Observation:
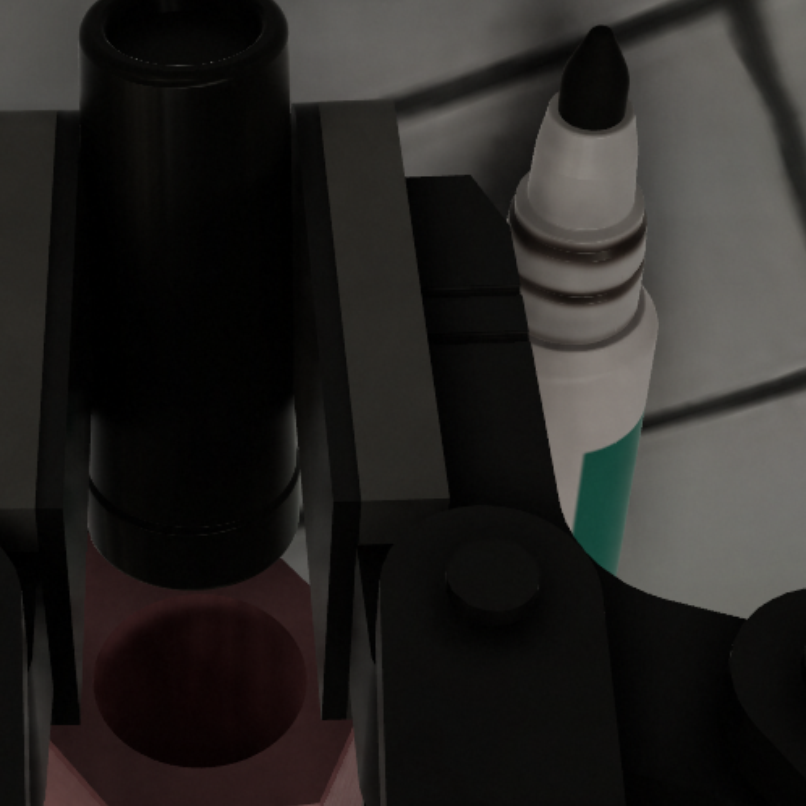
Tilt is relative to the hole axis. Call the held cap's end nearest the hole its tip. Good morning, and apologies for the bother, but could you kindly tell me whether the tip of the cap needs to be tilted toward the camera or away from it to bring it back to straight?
Away

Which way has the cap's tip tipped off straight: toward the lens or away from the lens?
Toward the lens, by 7.5°.

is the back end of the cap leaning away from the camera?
yes

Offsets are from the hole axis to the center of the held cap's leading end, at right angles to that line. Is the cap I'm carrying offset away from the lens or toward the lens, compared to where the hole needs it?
It's offset away from the lens.

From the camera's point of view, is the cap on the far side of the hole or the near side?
The far side

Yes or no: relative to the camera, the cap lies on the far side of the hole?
Yes
